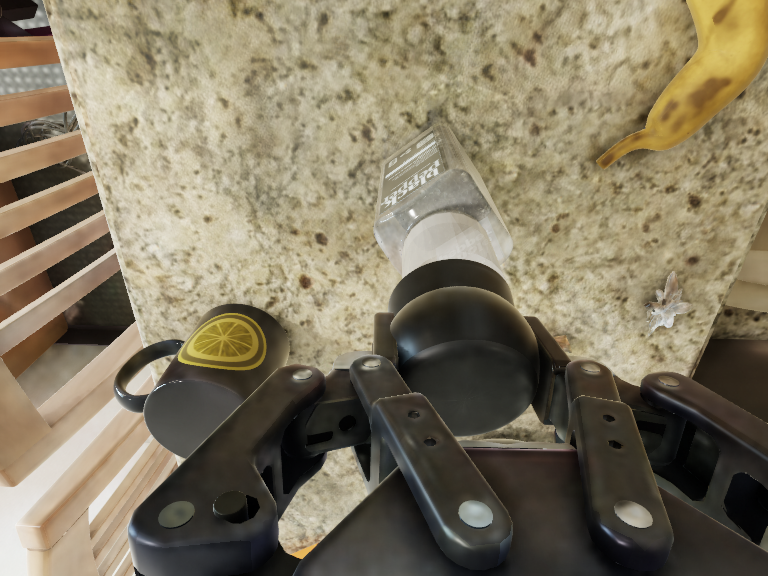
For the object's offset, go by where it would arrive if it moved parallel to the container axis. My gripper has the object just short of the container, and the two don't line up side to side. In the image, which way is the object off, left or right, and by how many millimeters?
Left, 3 mm
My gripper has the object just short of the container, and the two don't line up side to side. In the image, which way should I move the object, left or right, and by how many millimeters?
Right, 3 mm
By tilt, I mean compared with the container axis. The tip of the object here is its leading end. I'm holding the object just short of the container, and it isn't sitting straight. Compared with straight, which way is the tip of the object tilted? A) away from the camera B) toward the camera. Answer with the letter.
B
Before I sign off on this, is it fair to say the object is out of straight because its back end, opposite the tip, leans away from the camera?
Yes
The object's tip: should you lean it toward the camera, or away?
away
